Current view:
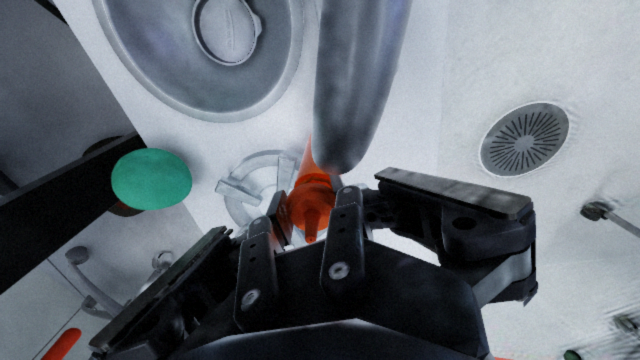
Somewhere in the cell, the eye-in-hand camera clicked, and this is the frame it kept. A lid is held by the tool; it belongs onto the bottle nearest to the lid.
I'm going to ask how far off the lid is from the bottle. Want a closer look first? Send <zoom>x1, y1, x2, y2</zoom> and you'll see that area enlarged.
<zoom>270, 150, 380, 260</zoom>
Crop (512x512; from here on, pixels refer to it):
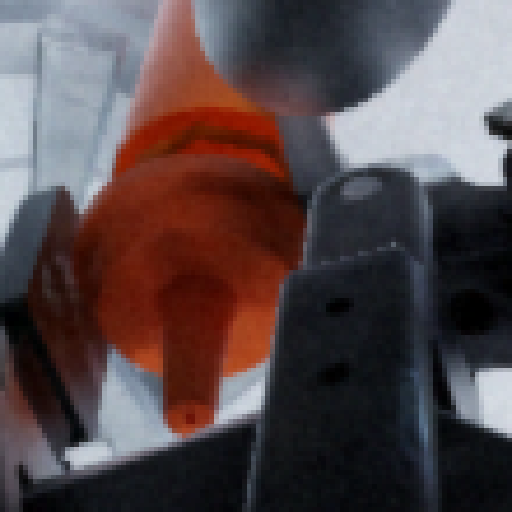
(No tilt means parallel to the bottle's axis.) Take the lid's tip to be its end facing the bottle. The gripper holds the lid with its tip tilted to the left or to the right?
The tip is tilted to the left.
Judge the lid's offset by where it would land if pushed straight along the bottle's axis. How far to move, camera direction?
2.8 mm away from the camera.
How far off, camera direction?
2.8 mm too close to the camera.
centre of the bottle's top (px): (217, 213)
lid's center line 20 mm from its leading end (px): (200, 350)
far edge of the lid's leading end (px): (188, 344)
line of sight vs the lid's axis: 38 degrees
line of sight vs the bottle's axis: 36 degrees
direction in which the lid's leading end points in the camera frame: [-0.04, -0.53, 0.85]
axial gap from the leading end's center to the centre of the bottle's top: 0.0137 m
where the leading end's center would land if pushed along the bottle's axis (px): (204, 196)
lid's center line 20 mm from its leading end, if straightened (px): (186, 349)
